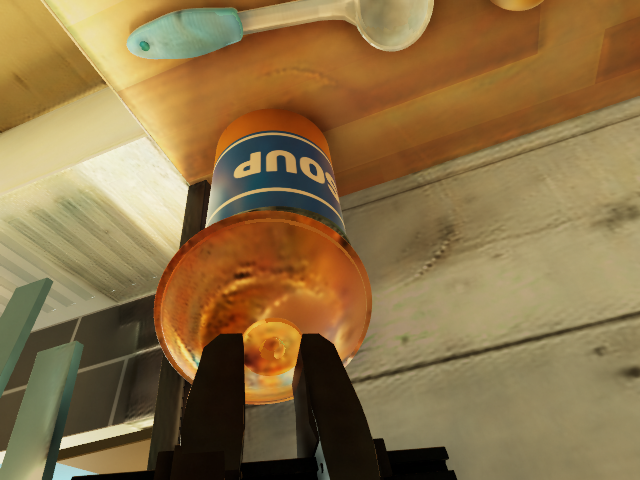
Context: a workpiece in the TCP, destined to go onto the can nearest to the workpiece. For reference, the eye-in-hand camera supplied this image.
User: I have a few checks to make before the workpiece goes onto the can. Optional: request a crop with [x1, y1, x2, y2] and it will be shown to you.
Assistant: [130, 160, 450, 480]
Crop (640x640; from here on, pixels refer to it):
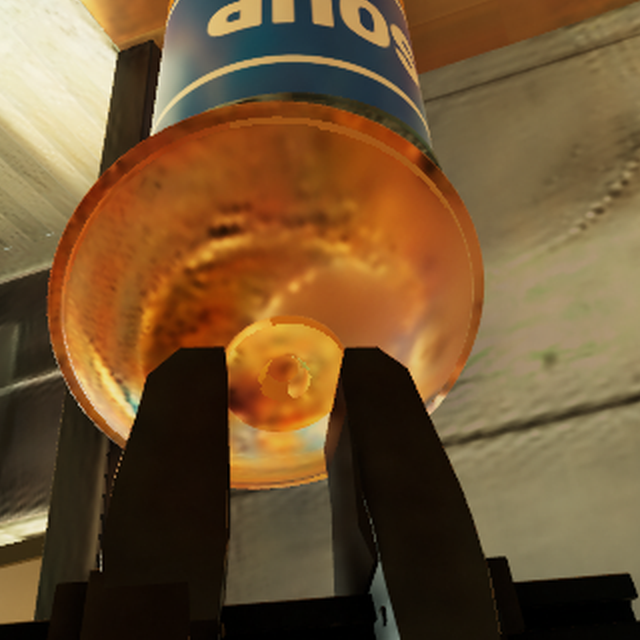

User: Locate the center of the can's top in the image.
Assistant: (294, 213)

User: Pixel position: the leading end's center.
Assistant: (276, 309)

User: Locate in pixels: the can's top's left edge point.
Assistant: (135, 218)

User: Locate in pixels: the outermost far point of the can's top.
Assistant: (295, 299)

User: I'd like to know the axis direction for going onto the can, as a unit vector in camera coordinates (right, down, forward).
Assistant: [-0.10, -0.73, 0.68]

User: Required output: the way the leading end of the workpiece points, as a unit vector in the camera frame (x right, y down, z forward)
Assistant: [-0.18, -0.31, 0.93]

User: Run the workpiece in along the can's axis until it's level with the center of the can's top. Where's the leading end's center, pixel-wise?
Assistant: (275, 211)

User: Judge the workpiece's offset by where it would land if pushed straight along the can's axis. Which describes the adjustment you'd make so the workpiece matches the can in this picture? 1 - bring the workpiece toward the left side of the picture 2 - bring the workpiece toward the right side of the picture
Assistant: 2

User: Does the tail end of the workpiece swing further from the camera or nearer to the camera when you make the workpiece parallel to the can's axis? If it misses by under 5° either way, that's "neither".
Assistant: Further

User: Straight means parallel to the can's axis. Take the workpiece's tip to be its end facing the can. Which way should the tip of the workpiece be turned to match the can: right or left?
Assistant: Right

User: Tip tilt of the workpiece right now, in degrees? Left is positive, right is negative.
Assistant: +3.4°
